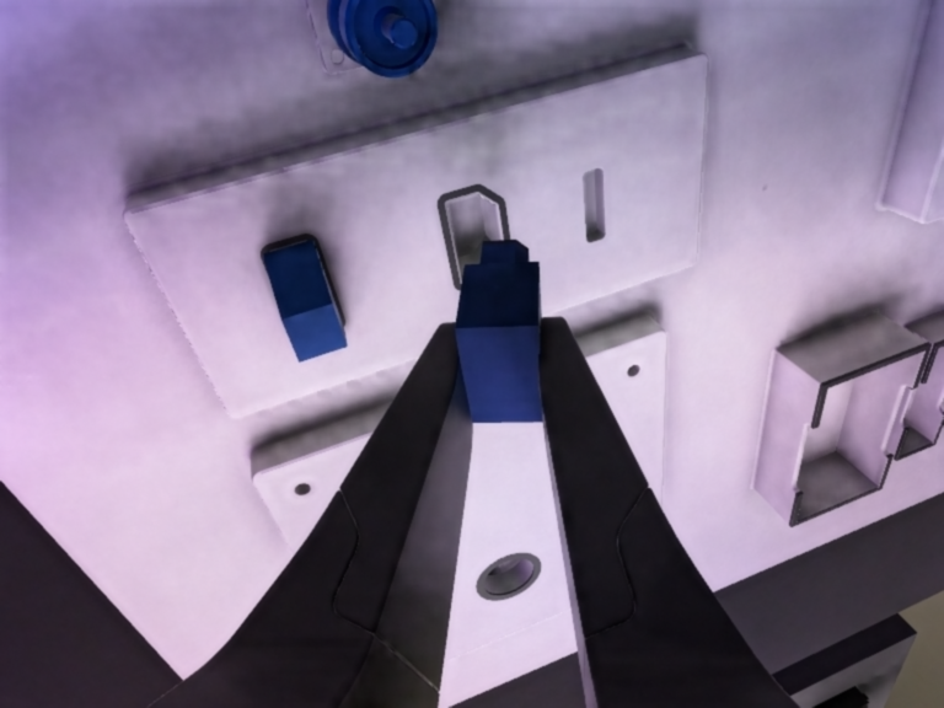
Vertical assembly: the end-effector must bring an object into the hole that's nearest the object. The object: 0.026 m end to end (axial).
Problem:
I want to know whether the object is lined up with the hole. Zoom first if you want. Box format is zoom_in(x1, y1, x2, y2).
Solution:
zoom_in(370, 140, 700, 470)
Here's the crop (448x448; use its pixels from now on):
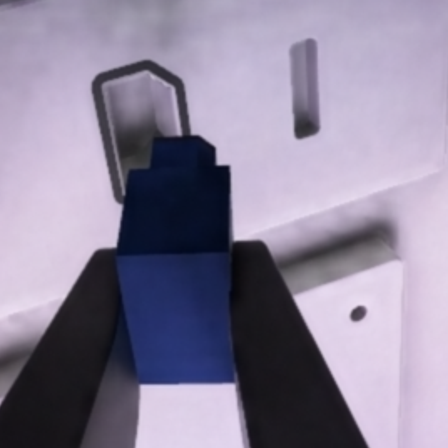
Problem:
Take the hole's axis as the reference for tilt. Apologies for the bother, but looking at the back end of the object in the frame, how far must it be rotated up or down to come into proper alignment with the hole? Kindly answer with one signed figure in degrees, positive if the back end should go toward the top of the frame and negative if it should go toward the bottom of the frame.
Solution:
+9°
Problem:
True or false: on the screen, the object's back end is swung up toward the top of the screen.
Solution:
False
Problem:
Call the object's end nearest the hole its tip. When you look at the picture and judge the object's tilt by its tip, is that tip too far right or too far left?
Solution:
The tip is too far right.
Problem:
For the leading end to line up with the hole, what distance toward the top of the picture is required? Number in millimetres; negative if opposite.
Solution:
-0.2
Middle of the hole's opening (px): (146,133)
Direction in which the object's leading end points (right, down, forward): [0.08, -0.69, 0.72]
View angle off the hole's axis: 30°
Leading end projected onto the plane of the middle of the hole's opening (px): (142,132)
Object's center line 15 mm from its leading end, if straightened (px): (233,240)
